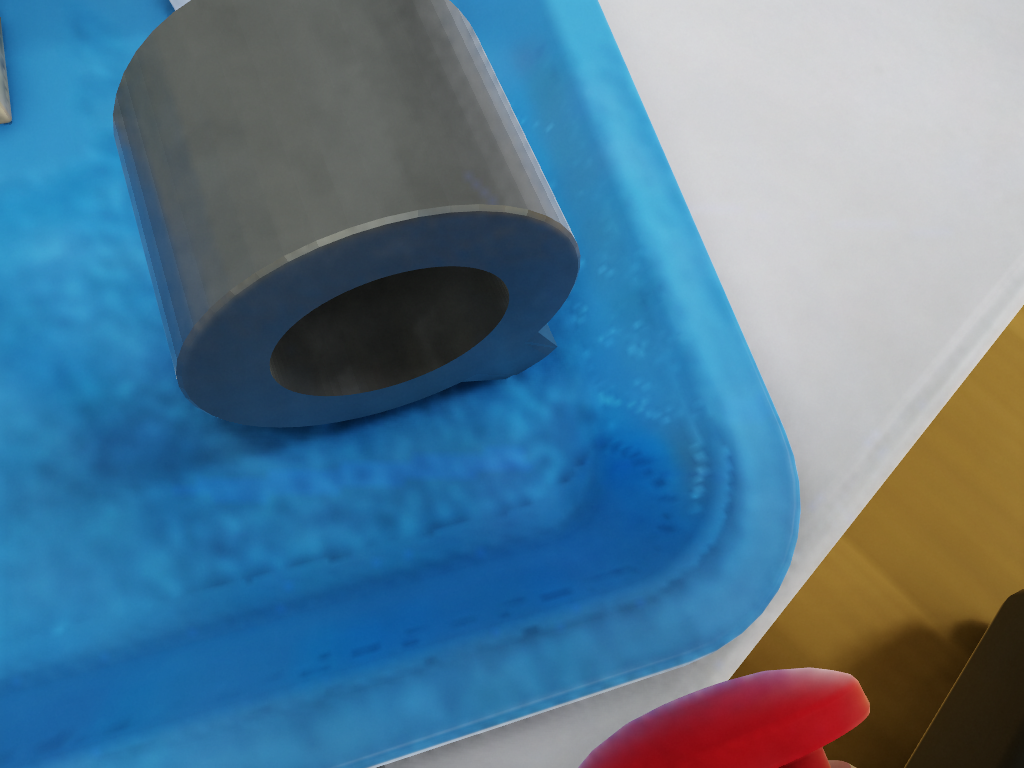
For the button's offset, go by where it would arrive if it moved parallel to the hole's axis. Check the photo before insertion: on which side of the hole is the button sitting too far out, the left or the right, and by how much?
The right, 21.2 mm
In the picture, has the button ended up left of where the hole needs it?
No
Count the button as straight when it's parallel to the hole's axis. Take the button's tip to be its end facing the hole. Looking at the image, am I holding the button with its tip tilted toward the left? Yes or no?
No
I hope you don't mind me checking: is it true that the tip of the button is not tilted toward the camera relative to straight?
Yes
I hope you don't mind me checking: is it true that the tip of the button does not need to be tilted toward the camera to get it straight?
No
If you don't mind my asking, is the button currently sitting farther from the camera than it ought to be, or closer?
closer
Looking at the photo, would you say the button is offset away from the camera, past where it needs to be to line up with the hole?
No
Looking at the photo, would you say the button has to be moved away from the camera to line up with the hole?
Yes
